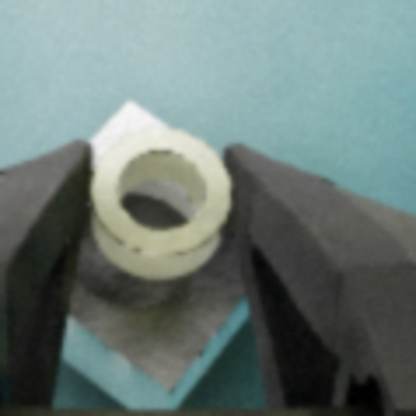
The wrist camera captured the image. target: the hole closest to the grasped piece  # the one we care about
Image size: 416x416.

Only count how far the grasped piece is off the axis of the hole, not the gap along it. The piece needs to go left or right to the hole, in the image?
Left

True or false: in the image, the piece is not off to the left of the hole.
True

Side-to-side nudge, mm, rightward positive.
-4.0 mm

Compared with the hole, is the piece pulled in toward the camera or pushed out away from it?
Pushed out

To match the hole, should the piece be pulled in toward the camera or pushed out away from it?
Pulled in
